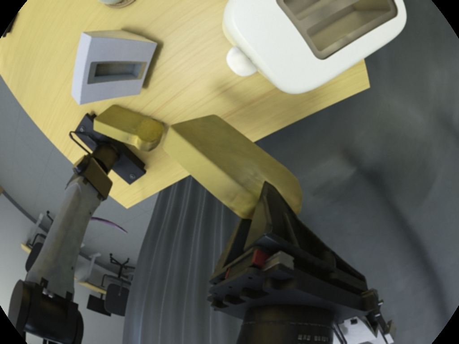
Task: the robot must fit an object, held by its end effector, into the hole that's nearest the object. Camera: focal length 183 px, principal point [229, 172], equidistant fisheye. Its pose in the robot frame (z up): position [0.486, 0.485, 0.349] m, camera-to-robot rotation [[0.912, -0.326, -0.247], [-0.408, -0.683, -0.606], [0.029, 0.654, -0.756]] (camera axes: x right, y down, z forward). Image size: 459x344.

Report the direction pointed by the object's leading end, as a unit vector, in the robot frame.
[-0.53, 0.67, -0.52]
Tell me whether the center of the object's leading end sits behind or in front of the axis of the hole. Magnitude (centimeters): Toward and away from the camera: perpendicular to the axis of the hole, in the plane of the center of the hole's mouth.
0.87 cm in front
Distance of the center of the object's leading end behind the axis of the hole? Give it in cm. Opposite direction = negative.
-0.87
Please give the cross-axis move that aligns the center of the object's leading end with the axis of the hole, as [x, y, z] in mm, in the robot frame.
[2.3, -4.3, -8.3]
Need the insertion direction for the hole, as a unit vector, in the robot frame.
[-0.54, 0.68, -0.50]
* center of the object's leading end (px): [190, 127]
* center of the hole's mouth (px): [119, 71]
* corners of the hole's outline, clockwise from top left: [96, 63], [142, 63], [137, 77], [93, 81]
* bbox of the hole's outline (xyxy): [93, 63, 142, 81]
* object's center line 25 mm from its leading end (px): [207, 140]
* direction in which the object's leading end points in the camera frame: [-0.77, -0.63, 0.12]
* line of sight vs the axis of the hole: 38 degrees
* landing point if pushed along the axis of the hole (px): [114, 70]
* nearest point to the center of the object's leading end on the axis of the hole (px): [195, 126]
